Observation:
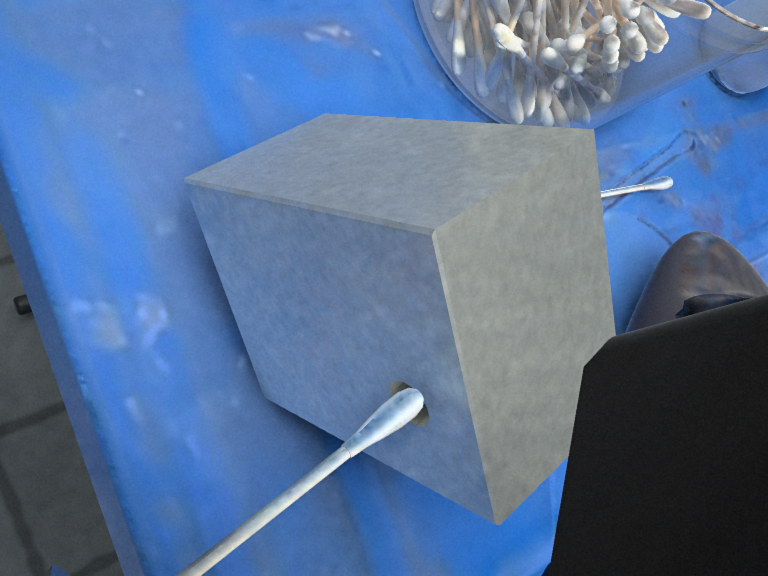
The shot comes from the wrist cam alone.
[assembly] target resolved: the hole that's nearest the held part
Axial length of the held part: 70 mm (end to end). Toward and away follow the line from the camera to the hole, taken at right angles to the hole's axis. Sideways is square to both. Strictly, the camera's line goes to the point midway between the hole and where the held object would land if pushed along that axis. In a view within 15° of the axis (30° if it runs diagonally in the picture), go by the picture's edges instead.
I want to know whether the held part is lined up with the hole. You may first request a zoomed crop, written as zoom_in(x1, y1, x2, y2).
zoom_in(230, 290, 510, 570)
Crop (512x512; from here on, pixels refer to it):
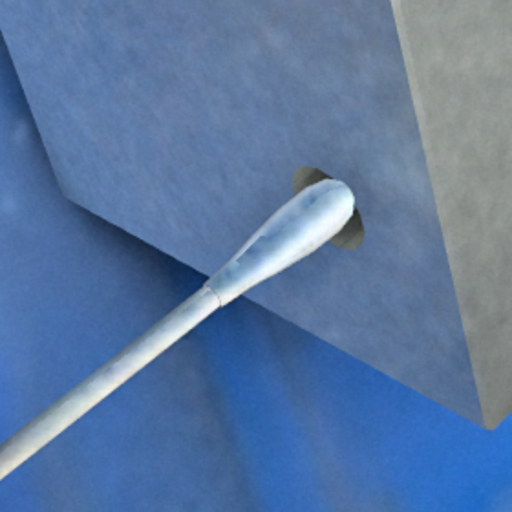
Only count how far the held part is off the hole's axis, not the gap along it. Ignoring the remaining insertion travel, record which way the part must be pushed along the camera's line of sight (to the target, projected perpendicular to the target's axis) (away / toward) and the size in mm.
Away, 8.9 mm
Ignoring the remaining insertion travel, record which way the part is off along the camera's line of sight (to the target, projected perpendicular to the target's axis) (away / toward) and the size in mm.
Toward, 8.9 mm
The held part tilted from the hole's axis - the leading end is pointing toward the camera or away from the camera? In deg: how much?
toward, 4°
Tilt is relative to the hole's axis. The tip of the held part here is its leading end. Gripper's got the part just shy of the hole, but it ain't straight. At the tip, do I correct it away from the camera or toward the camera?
Away
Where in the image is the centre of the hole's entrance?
(327, 208)
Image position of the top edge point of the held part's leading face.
(332, 171)
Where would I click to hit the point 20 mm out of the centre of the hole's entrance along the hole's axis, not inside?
(160, 340)
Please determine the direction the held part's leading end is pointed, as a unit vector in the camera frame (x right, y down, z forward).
[0.73, -0.49, 0.47]
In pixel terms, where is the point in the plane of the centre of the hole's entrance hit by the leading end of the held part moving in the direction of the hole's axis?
(365, 175)
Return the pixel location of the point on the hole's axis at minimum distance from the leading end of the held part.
(309, 222)
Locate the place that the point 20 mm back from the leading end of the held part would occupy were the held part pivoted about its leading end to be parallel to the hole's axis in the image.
(167, 331)
